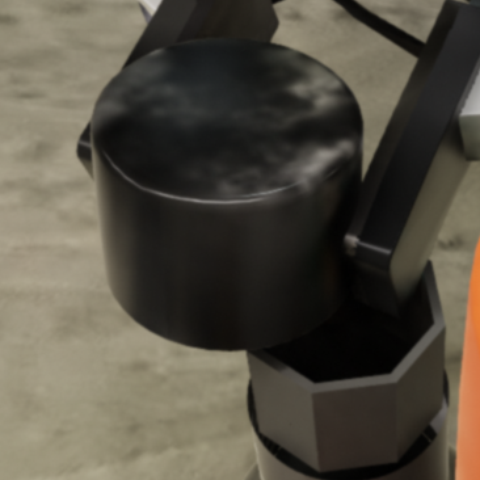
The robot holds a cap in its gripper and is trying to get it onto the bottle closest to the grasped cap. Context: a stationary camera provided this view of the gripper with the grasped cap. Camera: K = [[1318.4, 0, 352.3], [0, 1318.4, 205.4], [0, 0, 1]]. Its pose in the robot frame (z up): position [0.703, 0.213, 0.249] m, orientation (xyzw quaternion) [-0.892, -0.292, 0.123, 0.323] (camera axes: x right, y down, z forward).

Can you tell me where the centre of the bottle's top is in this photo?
(340, 304)

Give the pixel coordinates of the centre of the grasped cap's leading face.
(231, 257)

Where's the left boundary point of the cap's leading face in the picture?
(100, 263)

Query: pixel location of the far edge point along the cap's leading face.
(224, 174)

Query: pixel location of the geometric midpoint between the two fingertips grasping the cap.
(238, 240)

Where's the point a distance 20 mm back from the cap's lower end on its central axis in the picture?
(230, 139)

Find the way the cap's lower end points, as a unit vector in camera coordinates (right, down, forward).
[-0.05, 0.74, 0.67]

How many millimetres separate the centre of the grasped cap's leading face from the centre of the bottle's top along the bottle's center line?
7.8 mm

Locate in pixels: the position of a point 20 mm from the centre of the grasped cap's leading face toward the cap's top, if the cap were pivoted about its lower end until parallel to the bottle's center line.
(215, 154)

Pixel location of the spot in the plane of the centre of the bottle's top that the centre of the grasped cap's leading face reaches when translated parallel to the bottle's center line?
(237, 293)

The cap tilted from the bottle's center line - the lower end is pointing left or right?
Left

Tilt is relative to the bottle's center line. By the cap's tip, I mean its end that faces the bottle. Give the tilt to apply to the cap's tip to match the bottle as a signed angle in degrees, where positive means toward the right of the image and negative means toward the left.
+6°

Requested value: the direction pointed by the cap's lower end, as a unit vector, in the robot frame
[0.02, -0.16, -0.99]

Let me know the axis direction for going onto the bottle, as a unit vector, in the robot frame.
[0.00, 0.00, -1.00]

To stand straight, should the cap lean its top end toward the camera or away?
toward

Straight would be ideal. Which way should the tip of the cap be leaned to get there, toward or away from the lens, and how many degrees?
Away from the lens, 7°

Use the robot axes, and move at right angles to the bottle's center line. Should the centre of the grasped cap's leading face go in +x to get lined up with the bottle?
Yes

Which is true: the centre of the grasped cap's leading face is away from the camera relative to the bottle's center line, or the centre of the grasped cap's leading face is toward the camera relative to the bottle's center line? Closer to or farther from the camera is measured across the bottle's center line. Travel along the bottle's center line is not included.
Away

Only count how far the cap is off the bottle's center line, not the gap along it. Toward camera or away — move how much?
3.9 mm toward the camera.
